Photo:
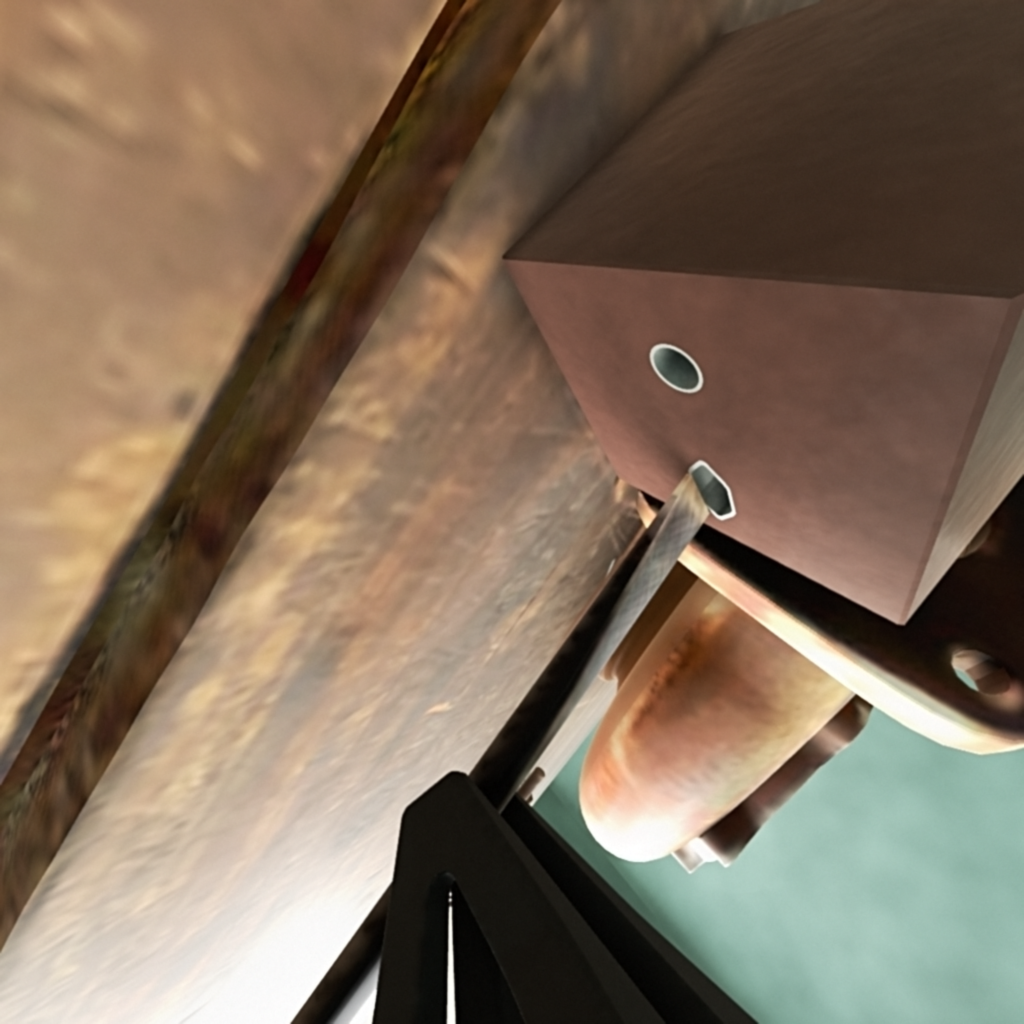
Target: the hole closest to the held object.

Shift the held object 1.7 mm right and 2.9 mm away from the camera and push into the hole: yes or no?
No. That move goes the wrong way. Tilt the held object's back end 5 degrees left, pivoting on its leading end. Shift the held object 1.7 mm right and 2.9 mm towards the camera. Then push it straight in.

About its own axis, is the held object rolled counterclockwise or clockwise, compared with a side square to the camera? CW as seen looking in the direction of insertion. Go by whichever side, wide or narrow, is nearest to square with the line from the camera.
Counterclockwise
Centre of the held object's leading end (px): [698, 494]
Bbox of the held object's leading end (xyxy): [685, 472, 710, 514]
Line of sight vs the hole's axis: 67 degrees
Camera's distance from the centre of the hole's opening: 10.3 cm

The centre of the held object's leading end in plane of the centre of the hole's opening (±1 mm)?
Yes
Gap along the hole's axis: 0.9 mm
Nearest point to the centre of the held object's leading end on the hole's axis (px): [709, 495]
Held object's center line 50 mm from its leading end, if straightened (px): [542, 672]
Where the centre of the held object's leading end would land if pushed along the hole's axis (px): [701, 491]
